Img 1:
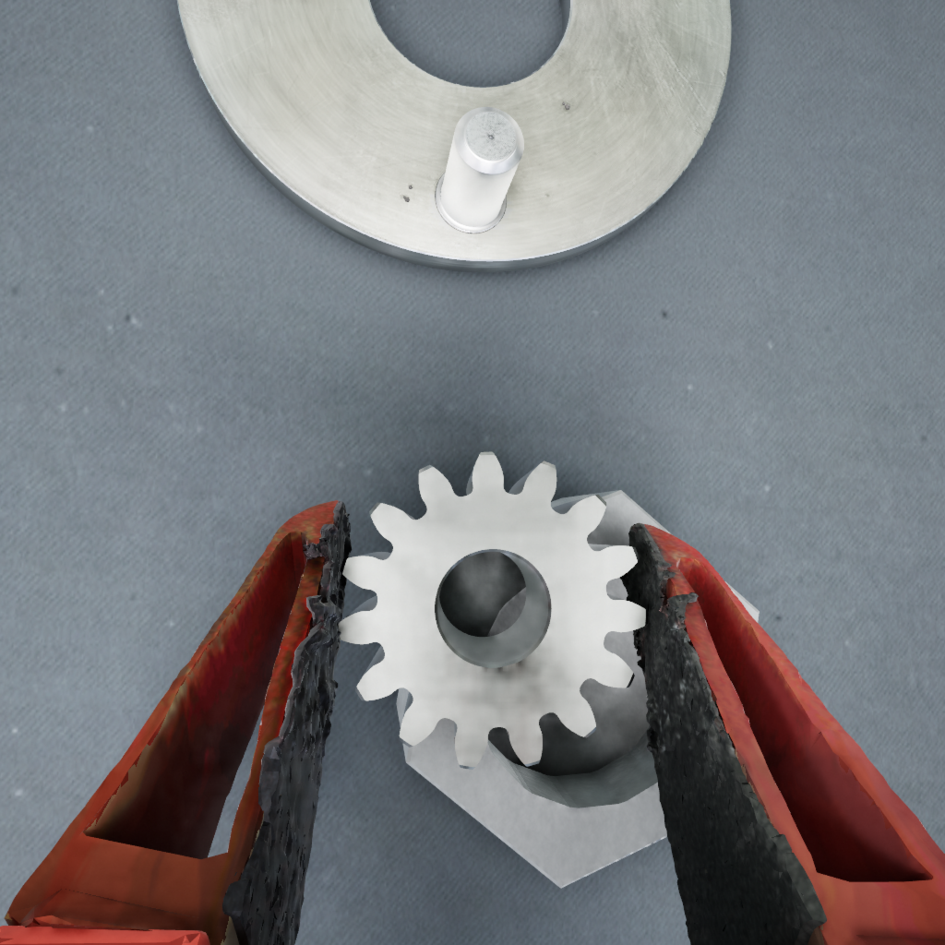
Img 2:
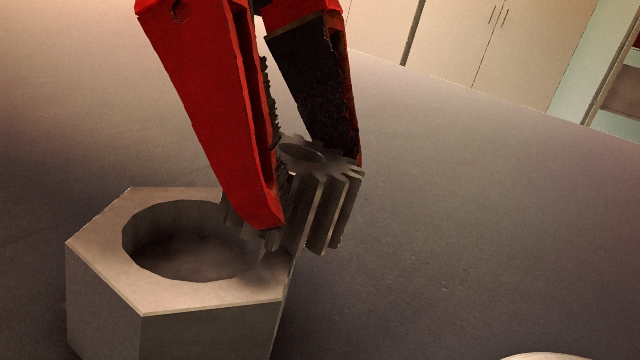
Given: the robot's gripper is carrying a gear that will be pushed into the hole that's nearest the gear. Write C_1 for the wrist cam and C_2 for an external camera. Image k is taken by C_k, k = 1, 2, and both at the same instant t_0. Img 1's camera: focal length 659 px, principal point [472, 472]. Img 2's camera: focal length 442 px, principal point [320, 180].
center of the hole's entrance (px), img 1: [592, 683]
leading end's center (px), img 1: [482, 592]
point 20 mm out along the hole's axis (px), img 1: [637, 714]
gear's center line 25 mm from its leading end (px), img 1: [493, 607]
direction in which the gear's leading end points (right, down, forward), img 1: [-0.04, 0.10, 0.99]
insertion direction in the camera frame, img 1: [-0.16, 0.08, 0.98]
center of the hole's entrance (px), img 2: [197, 235]
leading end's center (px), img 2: [281, 221]
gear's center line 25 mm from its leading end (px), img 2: [301, 153]
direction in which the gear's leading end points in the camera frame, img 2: [-0.29, 0.90, 0.33]
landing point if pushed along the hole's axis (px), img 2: [278, 231]
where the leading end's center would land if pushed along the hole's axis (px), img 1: [478, 589]
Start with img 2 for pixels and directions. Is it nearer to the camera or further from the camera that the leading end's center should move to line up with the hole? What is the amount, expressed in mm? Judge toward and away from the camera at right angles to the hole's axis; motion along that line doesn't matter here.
nearer, 9.5 mm
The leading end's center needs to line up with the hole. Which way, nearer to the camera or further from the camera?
nearer
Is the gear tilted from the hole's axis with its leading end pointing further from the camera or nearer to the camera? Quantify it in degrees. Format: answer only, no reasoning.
nearer, 5°
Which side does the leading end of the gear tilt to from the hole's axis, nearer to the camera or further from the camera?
nearer
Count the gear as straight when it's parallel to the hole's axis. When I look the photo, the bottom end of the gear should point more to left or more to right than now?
right
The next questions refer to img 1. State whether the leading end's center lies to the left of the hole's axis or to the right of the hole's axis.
left
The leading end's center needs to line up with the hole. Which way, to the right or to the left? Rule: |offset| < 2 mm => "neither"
right
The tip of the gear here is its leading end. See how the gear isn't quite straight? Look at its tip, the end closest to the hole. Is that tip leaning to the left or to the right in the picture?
Right
